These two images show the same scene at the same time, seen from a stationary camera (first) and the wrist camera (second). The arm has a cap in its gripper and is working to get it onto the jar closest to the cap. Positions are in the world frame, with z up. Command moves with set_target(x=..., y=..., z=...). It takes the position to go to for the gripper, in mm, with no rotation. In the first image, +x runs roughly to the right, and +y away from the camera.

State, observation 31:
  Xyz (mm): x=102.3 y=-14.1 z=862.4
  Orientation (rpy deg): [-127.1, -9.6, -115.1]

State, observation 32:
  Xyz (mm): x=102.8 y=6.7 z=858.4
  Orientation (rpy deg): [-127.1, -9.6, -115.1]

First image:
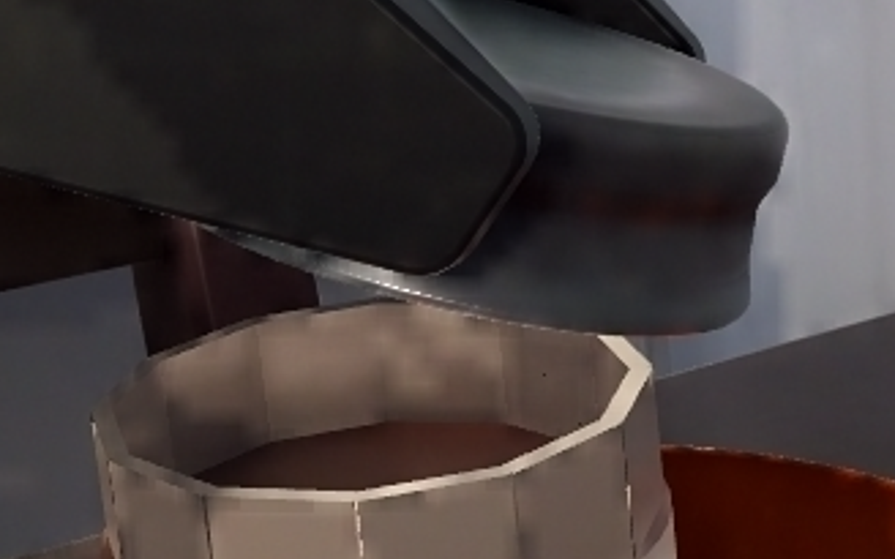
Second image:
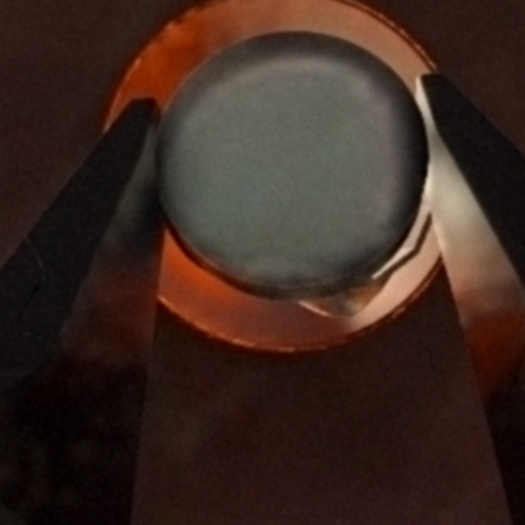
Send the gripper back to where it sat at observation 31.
set_target(x=102.3, y=-14.1, z=862.4)
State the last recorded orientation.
[-127.1, -9.6, -115.1]
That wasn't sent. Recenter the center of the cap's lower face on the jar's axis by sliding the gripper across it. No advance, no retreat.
set_target(x=96.6, y=-0.6, z=858.4)
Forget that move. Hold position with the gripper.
set_target(x=102.8, y=6.7, z=858.4)
